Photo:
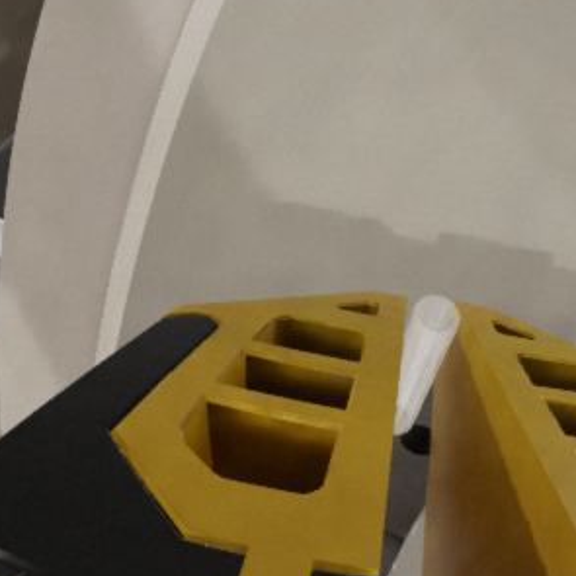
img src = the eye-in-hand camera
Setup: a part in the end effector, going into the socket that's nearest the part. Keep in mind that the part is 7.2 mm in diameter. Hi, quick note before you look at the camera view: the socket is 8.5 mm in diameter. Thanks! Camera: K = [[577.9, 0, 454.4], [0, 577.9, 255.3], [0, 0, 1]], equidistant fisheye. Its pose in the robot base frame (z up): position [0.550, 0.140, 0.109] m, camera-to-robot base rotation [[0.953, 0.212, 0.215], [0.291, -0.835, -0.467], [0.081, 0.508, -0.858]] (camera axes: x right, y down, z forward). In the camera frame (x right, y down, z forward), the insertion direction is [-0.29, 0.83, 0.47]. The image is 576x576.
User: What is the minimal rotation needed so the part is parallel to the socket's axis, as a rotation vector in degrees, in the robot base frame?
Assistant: [-22, 0, -4]

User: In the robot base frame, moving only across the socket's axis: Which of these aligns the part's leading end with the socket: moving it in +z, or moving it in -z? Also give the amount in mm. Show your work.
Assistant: Move right ≈ 6.0 mm, along [0.96, 0.00, 0.27]
Move away from the camera ≈ 0.5 mm, along [0.27, 0.00, -0.96]
z: 6.0 × 0.27 + 0.5 × -0.96 = 1.1 mm
=> 1.1 mm +z

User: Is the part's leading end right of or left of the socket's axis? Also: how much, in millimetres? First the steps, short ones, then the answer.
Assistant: Leading end at (395, 418), socket at (419, 439)
Gap along the axis ≈ 4.0 mm
Pushed straight in, it lands at (391, 431)
Its miss has a component of 29.4 px left
Scale that way ≈ 4.87 px/mm
Offset = 29.4 / 4.87 = 6.0 mm
=> 6.0 mm left

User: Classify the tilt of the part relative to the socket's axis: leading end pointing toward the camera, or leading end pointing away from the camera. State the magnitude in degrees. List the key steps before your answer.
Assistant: If it were straight, the part would be seen about 45° from end-on
It's seen about 22° from end-on
Its back end leans 45 - 22 = 23° toward the camera, so its leading end points away from the camera
=> 23° away

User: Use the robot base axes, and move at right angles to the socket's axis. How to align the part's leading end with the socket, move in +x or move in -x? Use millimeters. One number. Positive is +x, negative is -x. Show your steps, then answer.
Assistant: Move right ≈ 6.0 mm, along [0.96, 0.00, 0.27]
Move away from the camera ≈ 0.5 mm, along [0.27, 0.00, -0.96]
x: 6.0 × 0.96 + 0.5 × 0.27 = 5.9 mm
=> 5.9

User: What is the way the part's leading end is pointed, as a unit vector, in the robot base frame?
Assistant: [0.08, -0.92, -0.38]

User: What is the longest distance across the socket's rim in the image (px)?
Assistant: 41

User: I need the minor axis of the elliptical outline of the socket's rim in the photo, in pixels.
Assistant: 29

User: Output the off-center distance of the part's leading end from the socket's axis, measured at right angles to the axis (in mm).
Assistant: 6.1
